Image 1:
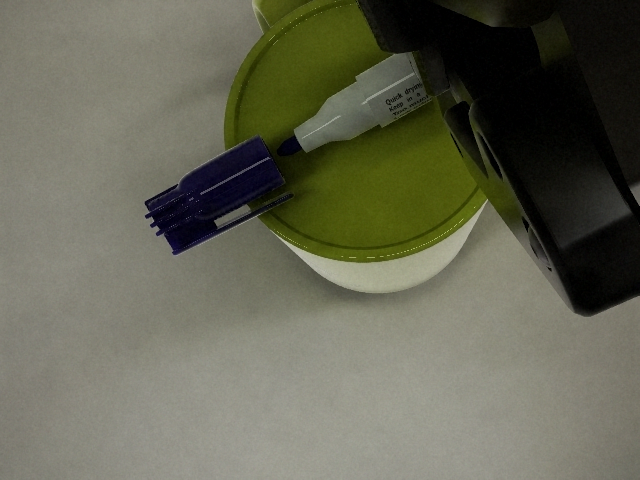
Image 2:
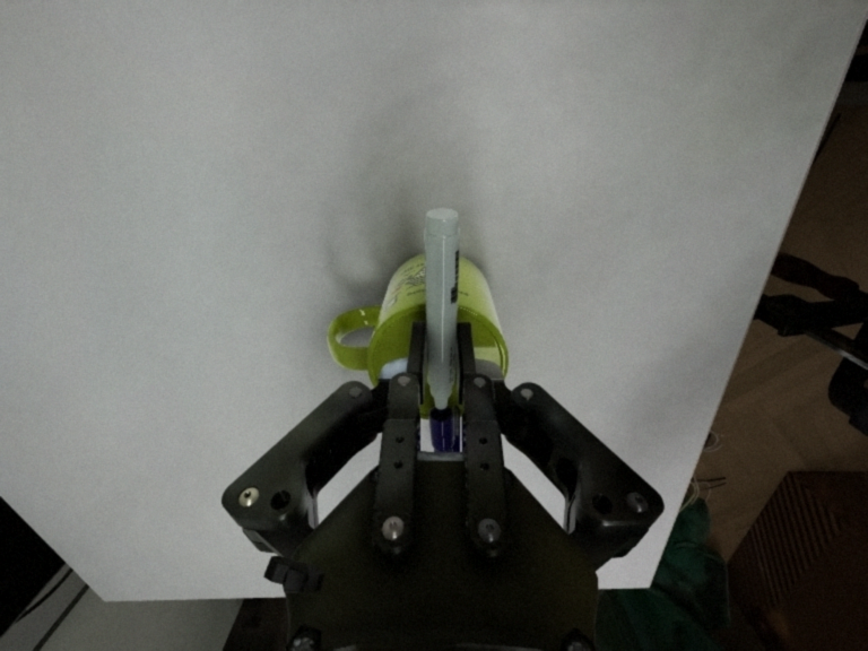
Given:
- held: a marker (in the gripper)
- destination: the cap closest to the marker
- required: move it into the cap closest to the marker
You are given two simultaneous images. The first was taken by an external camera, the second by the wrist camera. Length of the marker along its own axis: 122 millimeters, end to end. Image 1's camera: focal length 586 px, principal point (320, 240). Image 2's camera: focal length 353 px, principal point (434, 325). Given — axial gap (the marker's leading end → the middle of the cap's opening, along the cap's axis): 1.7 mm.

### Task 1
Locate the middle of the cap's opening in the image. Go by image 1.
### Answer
(272, 158)
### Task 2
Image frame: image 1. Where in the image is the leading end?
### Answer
(277, 154)
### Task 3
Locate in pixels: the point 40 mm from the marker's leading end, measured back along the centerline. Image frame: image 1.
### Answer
(407, 80)
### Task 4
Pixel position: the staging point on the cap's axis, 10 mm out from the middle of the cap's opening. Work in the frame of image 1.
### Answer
(304, 141)
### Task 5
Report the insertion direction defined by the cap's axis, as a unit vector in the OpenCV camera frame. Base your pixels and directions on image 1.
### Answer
[-0.88, 0.47, 0.03]
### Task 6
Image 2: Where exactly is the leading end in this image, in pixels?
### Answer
(441, 412)
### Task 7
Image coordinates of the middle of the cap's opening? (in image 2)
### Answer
(440, 413)
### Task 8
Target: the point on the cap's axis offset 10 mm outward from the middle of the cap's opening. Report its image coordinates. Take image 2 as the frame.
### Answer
(440, 400)
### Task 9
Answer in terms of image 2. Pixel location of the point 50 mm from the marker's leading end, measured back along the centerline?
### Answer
(441, 350)
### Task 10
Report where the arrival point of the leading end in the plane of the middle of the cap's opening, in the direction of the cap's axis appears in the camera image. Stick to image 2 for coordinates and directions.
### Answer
(441, 414)
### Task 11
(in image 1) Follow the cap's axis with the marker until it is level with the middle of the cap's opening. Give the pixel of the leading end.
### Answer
(271, 157)
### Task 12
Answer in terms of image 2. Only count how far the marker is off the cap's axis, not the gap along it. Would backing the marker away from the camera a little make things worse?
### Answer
No
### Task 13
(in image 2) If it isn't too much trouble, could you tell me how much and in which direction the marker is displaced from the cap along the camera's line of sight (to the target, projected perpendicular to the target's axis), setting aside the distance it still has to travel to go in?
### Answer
1.5 mm toward the camera
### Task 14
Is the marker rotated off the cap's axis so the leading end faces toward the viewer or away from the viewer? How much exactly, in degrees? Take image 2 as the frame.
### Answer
away, 10°
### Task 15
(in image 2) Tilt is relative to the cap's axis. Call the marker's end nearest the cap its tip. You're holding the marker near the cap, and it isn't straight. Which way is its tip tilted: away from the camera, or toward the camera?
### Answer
away
